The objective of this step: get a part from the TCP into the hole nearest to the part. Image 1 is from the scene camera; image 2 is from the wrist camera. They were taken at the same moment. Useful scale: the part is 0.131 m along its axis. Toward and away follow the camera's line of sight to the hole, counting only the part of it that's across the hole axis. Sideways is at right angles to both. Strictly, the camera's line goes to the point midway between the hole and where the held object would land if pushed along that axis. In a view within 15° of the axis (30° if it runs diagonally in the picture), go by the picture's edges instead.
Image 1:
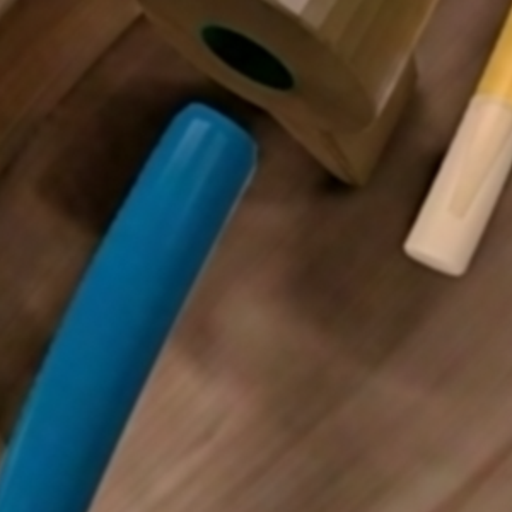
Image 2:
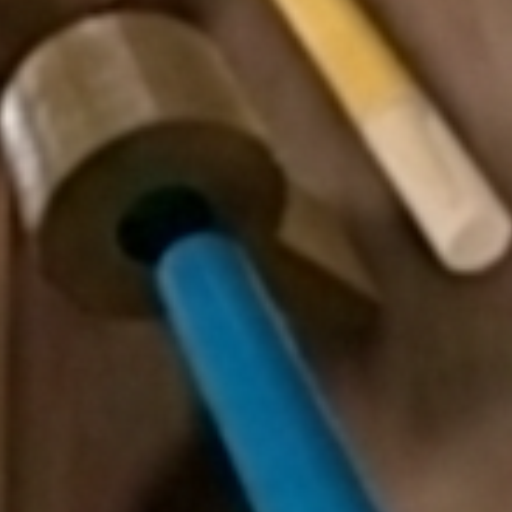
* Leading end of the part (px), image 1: (223, 124)
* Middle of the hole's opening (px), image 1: (246, 59)
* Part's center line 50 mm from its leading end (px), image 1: (75, 410)
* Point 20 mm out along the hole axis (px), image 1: (182, 165)
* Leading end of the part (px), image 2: (195, 262)
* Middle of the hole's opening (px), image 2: (164, 225)
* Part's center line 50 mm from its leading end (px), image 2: (288, 456)
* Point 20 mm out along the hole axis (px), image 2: (196, 300)
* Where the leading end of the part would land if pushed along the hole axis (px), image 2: (177, 221)
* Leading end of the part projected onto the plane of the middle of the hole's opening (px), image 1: (258, 66)
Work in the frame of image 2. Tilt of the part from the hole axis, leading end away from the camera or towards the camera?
Away
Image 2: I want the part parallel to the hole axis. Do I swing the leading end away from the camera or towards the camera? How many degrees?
Towards, 7°
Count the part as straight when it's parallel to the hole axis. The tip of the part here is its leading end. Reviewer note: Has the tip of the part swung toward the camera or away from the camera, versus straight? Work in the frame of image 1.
The tip has swung 7° away from the camera.
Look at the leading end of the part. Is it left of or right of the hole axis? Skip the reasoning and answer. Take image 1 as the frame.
Right
